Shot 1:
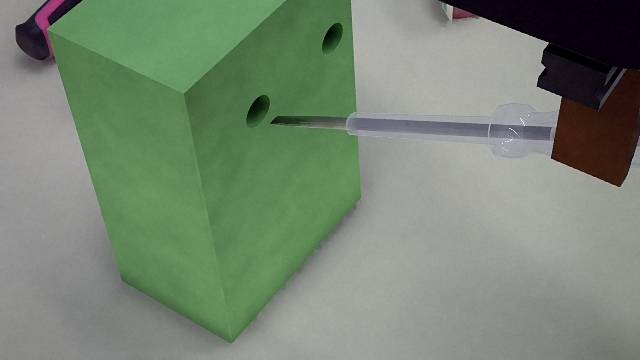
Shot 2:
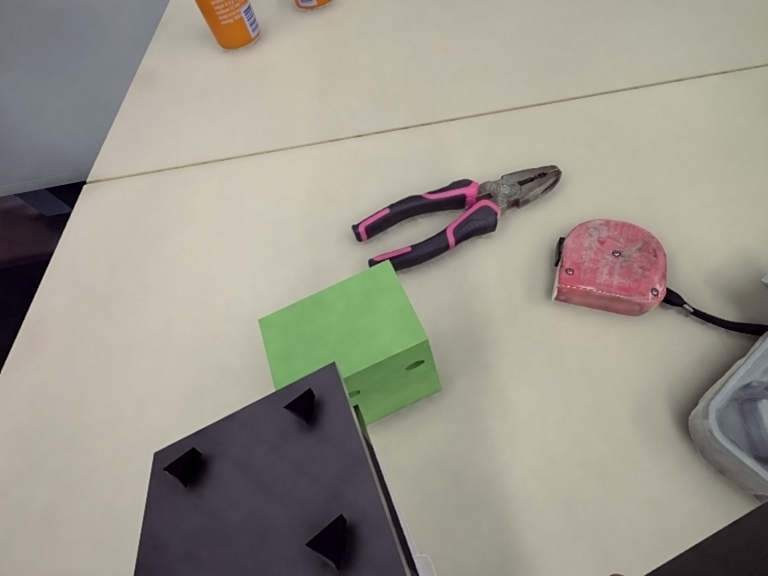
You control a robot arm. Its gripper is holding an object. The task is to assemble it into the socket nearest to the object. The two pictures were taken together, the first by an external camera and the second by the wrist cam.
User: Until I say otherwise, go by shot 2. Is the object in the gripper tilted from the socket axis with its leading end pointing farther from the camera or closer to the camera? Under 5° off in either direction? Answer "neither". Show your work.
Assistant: If it were straight, the object would be seen about 75° from end-on
It's seen about 53° from end-on
Its back end leans 75 - 53 = 22° closer to the camera, so its leading end points farther from the camera
Final answer: Farther
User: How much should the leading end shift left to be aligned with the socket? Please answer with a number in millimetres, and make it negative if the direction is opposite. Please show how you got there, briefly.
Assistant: Leading end at (354, 405), socket at (351, 395)
Gap along the axis ≈ 4.8 mm
Pushed straight in, it lands at (350, 395)
Its miss has a component of 0.3 px left
Scale that way ≈ 2.38 px/mm
Offset = 0.3 / 2.38 = 0.1 mm
Final answer: -0.1
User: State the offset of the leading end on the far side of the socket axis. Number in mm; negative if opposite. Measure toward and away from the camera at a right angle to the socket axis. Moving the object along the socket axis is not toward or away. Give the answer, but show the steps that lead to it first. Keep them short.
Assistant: Shot 2: leading end at (354, 405), socket at (351, 395)
Shot 1: leading end at (274, 119), socket at (258, 111)
Let g be the gap along the axis, d the offset away from shot 2's camera, and s the offset to the right in shot 2
s ≈ -0.1 mm
In shot 2 it looks 4.6 mm out along the axis: 0.96 g + 0.29 d = 4.6
In shot 1 it looks 0.1 mm across the axis (down is positive): 0.75 d - 0.66 s = 0.1
Solving: g = 4.8 mm, d = 0.0 mm
Final answer: 0.0
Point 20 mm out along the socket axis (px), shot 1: (328, 144)
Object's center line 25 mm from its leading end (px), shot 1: (360, 124)
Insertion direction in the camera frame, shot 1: [-0.81, -0.39, 0.43]
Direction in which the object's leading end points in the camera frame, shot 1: [-0.78, -0.07, 0.63]
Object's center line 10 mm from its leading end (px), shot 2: (361, 425)
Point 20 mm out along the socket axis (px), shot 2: (367, 441)
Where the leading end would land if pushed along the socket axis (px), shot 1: (257, 112)
